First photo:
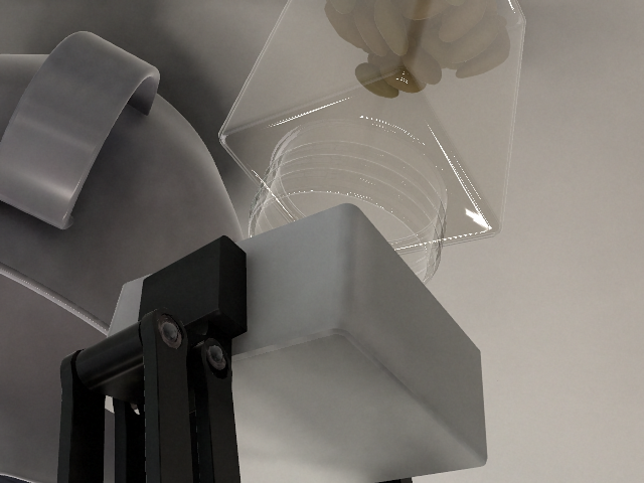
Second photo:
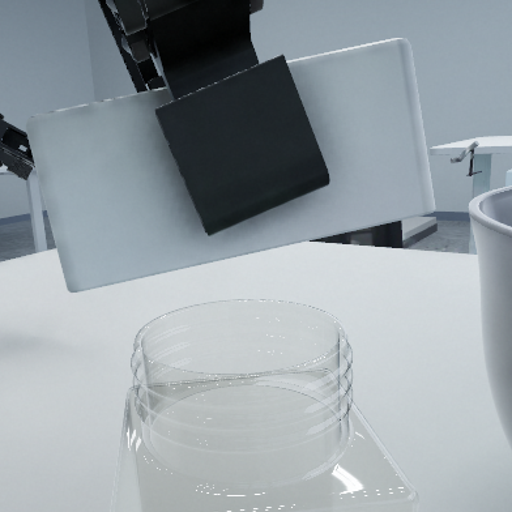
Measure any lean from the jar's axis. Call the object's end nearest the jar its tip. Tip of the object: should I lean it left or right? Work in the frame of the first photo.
Right.
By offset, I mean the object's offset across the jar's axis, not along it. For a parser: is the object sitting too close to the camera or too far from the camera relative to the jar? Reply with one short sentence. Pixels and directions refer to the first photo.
It is too close to the camera.
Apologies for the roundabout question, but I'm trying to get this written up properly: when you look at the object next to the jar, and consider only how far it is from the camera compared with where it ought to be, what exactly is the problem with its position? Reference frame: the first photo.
It's too close to the camera
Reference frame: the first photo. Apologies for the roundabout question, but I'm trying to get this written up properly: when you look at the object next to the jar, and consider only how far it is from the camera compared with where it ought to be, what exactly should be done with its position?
Move it farther from the camera
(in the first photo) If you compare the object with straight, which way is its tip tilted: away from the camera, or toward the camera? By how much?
Away from the camera, 2 degrees
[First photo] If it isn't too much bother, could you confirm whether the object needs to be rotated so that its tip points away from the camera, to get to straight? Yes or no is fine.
No
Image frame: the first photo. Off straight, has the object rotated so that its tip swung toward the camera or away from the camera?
Away from the camera
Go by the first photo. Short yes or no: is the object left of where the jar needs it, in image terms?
Yes
